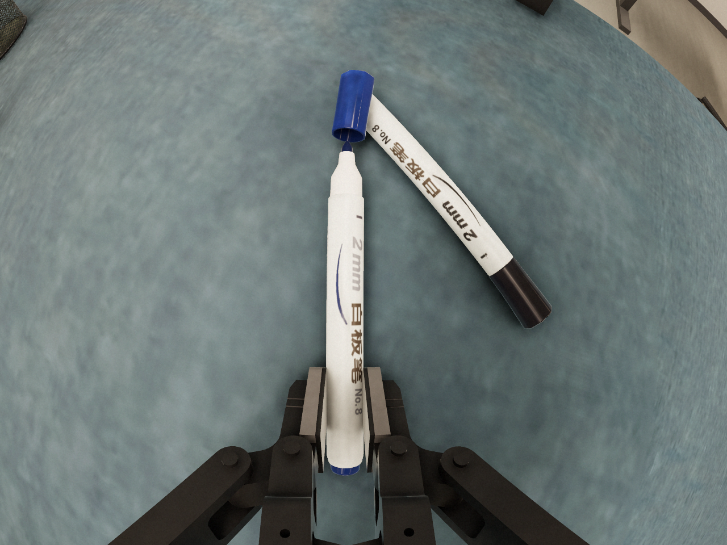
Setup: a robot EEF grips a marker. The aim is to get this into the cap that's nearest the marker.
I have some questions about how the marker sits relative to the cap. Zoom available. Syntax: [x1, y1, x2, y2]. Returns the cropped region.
[280, 120, 380, 220]
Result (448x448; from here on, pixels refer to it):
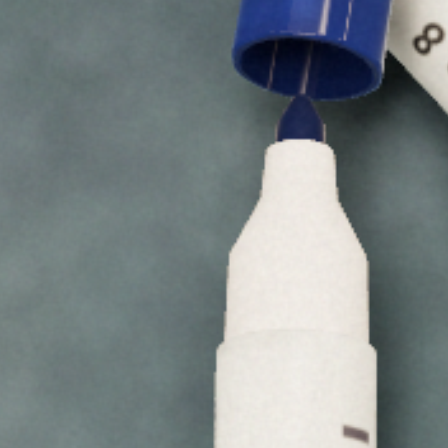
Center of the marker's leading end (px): [301, 97]
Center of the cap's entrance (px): [306, 69]
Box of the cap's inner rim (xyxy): [239, 38, 373, 98]
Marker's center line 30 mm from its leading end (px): [295, 392]
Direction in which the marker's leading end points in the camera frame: [0.00, -1.00, 0.08]
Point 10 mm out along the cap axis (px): [291, 161]
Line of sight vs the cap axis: 64.0°
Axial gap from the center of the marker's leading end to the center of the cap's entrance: 3.0 mm
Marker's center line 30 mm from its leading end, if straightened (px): [255, 391]
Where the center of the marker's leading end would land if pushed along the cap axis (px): [305, 70]
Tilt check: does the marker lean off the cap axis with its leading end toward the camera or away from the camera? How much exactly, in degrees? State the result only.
Away, 1.3°
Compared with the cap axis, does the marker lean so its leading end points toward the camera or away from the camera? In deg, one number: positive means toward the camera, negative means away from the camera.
-1.3
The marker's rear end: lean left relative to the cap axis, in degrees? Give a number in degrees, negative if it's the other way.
-6.9
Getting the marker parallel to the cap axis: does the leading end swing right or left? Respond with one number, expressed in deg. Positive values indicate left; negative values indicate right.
-6.9
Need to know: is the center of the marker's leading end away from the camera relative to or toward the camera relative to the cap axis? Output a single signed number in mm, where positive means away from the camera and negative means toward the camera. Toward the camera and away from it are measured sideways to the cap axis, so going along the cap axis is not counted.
0.2
